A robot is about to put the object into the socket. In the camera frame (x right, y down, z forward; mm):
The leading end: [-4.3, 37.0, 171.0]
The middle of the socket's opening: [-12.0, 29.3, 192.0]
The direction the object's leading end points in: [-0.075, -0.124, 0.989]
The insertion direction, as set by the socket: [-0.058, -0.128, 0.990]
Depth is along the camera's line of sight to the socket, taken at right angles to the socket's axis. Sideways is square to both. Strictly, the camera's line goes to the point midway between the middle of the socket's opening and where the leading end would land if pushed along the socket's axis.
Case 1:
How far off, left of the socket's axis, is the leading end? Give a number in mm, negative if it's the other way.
-6.3
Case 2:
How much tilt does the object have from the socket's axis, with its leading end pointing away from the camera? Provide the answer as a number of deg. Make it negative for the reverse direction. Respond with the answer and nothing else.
+0.2
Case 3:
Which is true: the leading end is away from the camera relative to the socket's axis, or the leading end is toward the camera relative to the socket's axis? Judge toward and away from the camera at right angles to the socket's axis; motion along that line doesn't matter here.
Away
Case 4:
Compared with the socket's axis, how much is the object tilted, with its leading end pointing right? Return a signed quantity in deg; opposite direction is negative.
-1.0
